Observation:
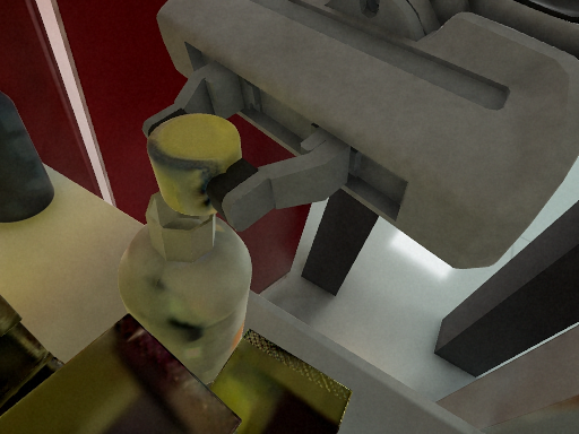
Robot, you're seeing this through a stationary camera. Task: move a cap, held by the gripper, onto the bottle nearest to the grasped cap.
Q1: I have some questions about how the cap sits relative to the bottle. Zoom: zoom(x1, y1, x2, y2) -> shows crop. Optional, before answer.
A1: zoom(110, 100, 310, 300)
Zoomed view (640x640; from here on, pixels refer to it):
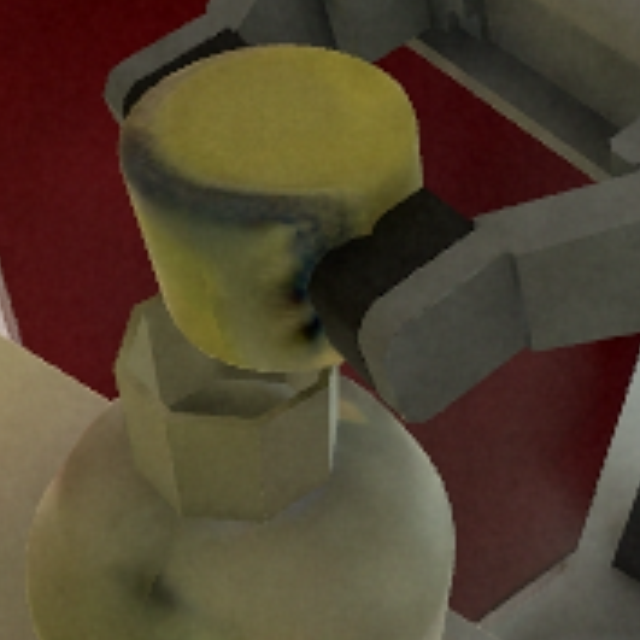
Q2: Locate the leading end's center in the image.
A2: (301, 280)
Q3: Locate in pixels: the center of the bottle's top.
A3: (231, 345)
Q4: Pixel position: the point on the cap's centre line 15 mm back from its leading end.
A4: (282, 190)
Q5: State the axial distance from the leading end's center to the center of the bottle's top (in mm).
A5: 5.9
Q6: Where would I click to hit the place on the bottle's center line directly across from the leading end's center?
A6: (228, 313)
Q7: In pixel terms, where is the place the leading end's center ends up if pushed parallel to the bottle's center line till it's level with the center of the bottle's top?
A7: (302, 311)
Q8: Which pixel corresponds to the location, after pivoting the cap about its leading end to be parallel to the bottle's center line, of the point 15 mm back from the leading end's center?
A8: (299, 191)
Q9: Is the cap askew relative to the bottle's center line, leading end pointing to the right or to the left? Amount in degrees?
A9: 7° right
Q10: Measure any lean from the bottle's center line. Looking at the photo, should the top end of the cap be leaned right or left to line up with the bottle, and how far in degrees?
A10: Right, 7°
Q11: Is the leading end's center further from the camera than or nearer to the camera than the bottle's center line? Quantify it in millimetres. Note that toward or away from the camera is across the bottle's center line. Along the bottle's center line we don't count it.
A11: 5.5 mm further
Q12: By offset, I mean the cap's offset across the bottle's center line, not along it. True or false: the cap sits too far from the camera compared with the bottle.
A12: True
